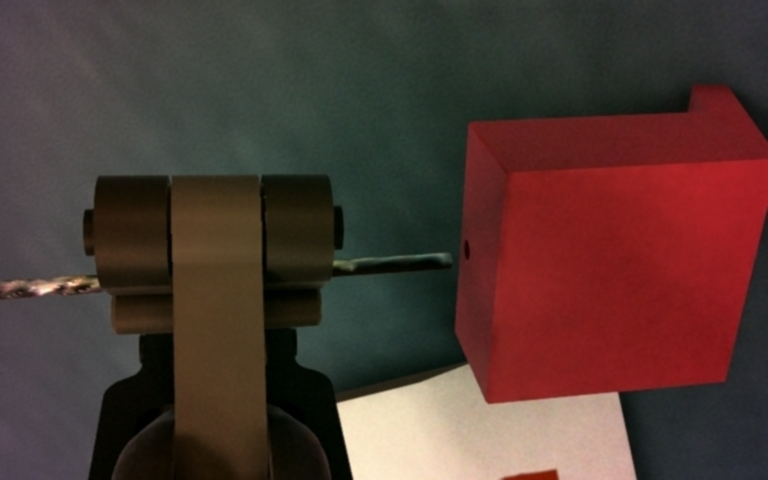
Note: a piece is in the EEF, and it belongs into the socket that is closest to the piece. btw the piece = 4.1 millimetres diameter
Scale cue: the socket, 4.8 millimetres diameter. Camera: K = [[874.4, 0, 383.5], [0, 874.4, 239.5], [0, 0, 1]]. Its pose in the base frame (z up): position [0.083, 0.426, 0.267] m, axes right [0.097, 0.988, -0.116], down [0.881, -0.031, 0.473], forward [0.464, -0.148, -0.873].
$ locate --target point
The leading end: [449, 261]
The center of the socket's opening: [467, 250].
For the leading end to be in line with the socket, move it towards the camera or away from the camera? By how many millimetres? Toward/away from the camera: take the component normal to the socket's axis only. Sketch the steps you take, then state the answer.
Leading end at [449, 261], socket at [467, 250]
Gap along the axis ≈ 3.8 mm
Pushed straight in, it lands at [464, 260]
Its miss has a component of 2.8 px away from the camera
Scale that way ≈ 1.05 px/mm
Offset = 2.8 / 1.05 = 2.7 mm
So: towards, 2.7 mm

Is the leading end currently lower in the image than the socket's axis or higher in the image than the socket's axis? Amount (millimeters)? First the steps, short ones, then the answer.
Leading end at [449, 261], socket at [467, 250]
Gap along the axis ≈ 3.8 mm
Pushed straight in, it lands at [464, 260]
Its miss has a component of 9.8 px down in the image
Scale that way ≈ 4.19 px/mm
Offset = 9.8 / 4.19 = 2.3 mm
So: lower, 2.3 mm

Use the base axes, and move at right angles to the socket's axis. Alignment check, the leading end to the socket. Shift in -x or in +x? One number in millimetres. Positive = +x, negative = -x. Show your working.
Move down in the image ≈ -2.3 mm, along [0.87, 0.04, 0.48]
Move away from the camera ≈ -2.7 mm, along [0.47, -0.30, -0.83]
x: -2.3 × 0.87 + -2.7 × 0.47 = -3.3 mm
So: -3.3

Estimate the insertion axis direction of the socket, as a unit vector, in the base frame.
[0.11, 0.95, -0.28]

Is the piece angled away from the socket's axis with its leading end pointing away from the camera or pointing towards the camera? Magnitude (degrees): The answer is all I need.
away, 5 deg

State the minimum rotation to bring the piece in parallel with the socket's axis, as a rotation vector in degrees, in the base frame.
[4, 0, 3]
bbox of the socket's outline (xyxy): [464, 239, 469, 260]
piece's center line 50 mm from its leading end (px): [239, 274]
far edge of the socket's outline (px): [464, 250]
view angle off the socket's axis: 75 deg
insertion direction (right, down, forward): [0.99, -0.06, 0.16]
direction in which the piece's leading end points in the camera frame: [0.97, -0.06, 0.25]
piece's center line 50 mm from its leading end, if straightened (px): [238, 275]
